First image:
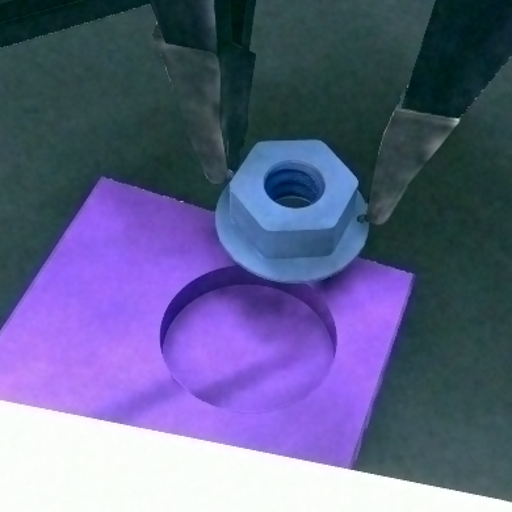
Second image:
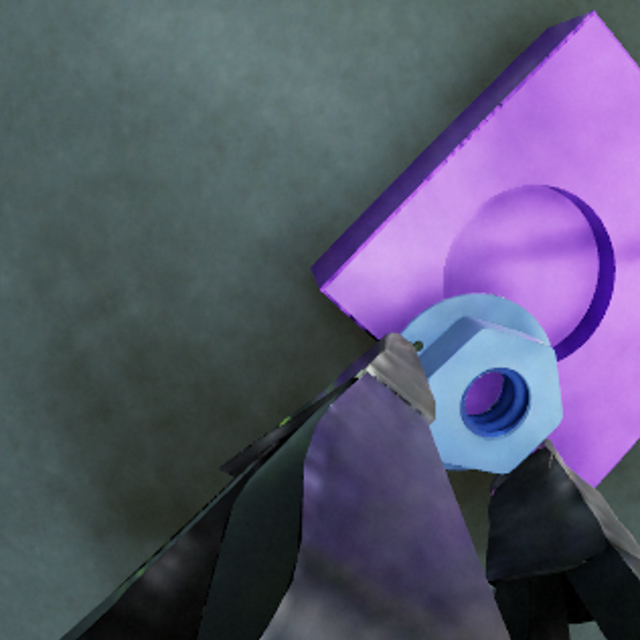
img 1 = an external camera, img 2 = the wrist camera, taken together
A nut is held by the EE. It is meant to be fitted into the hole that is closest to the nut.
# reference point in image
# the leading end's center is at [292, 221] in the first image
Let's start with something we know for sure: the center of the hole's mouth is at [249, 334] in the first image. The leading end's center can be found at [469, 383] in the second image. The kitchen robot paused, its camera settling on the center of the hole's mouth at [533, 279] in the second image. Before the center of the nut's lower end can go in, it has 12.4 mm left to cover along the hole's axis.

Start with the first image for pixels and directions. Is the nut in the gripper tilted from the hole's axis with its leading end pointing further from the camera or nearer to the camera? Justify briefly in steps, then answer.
Leading end at [292, 221]
10 mm back along its center line: [294, 191]
If it were straight, that would be at [295, 189]
The difference has a component of 1.9 px nearer to the camera
At about 3.51 px/mm, that's 1.9 / 3.51 = 0.5 mm
Its rear end leans asin(0.5 / 10) = 3° that way, so its leading end points further from the camera
Answer: Further
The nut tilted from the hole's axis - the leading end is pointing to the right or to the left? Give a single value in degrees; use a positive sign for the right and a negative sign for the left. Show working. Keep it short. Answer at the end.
Leading end at [292, 221]
10 mm back along its center line: [294, 191]
If it were straight, that would be at [295, 189]
The difference has a component of 1.2 px to the left
At about 4.74 px/mm, that's 1.2 / 4.74 = 0.3 mm
Its rear end leans asin(0.3 / 10) = 2° that way, so its leading end points to the right
Answer: 2
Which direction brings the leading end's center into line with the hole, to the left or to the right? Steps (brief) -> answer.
Leading end at [292, 221], hole at [249, 334]
Gap along the axis ≈ 12.4 mm
Pushed straight in, it lands at [289, 256]
Its miss has a component of 35.5 px to the right
Scale that way ≈ 4.42 px/mm
Offset = 35.5 / 4.42 = 8.0 mm
Answer: Left
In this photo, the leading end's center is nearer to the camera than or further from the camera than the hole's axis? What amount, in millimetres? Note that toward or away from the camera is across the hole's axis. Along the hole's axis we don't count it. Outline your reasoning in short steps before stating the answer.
The first image: leading end at [292, 221], hole at [249, 334]
The second image: leading end at [469, 383], hole at [533, 279]
Let g be the gap along the axis, d the offset away from the first image's camera, and s the offset to the right in the first image
s ≈ 8.0 mm
In the first image it looks 25.4 mm out along the axis: 0.56 g + 0.83 d - 0.03 s = 25.4
In the second image it looks 22.2 mm across the axis (down is positive): 1.0 d - 0.04 s = 22.2
Solving: g = 12.4 mm, d = 22.5 mm
Answer: 22.5 mm further
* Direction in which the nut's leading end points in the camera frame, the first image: [-0.09, 0.46, 0.88]
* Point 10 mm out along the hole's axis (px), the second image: [554, 289]
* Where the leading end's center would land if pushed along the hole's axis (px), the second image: [450, 362]
